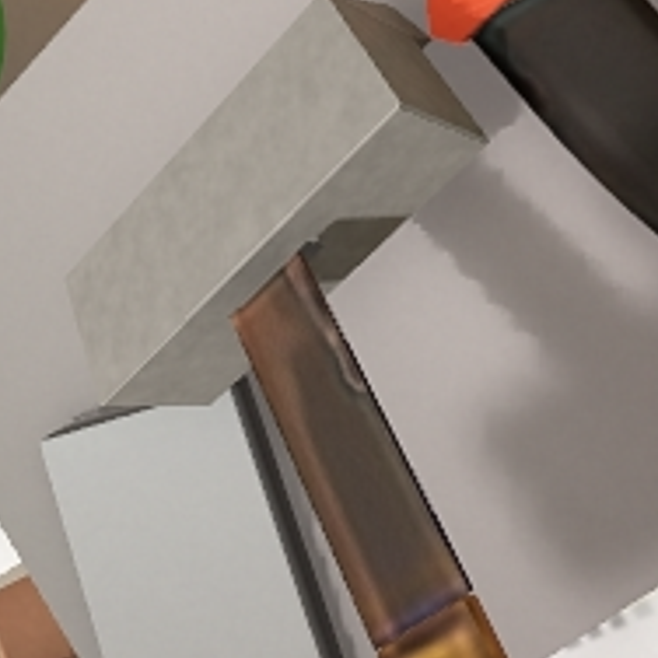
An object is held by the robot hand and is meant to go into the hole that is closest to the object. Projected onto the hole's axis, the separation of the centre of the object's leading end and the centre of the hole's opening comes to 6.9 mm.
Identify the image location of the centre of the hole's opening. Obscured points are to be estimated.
(275, 282)

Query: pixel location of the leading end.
(264, 284)

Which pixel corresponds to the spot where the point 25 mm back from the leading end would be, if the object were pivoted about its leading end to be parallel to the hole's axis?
(316, 398)

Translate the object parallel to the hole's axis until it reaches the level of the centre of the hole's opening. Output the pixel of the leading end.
(252, 257)

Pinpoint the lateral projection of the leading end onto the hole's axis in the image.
(288, 309)

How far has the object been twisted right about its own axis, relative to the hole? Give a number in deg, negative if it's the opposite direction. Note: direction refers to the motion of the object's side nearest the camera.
-5

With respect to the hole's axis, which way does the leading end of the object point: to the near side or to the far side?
near side

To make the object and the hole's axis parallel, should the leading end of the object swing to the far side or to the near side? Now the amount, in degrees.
far side, 6°

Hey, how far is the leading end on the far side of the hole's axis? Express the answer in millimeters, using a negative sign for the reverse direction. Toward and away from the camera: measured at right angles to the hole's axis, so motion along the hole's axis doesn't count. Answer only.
-14.3

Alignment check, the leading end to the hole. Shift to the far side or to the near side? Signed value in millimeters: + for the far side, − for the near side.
14.3
